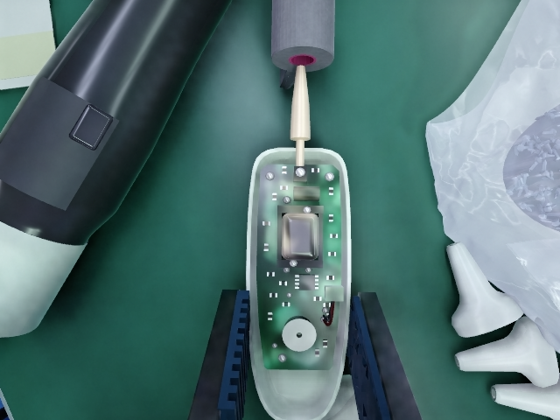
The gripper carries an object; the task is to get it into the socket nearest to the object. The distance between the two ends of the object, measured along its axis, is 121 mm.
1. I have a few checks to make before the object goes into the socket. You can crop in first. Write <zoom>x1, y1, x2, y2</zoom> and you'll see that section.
<zoom>230, 40, 340, 150</zoom>
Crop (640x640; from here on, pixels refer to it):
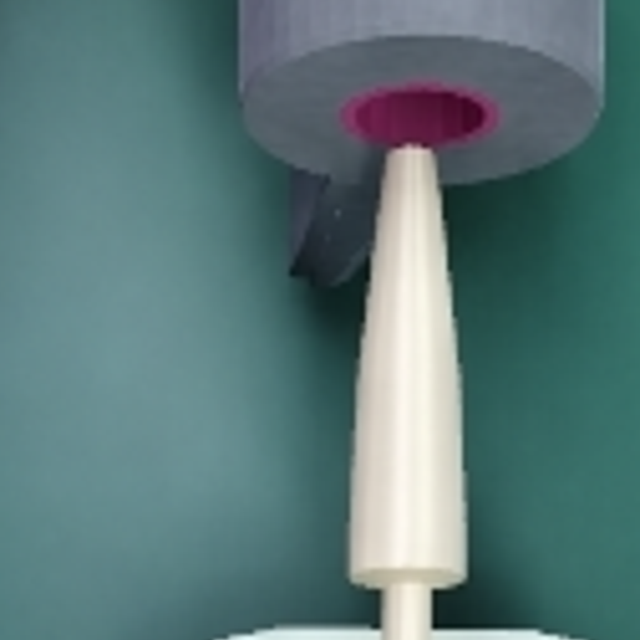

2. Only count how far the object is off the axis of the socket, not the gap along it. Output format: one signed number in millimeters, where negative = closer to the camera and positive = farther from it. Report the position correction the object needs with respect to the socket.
-2
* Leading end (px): [410, 155]
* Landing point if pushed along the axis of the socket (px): [410, 134]
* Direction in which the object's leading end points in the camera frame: [0.01, -1.00, 0.02]
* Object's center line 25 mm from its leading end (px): [406, 587]
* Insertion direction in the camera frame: [0.01, -1.00, 0.00]
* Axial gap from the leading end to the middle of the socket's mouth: 1 mm
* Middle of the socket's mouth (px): [419, 117]
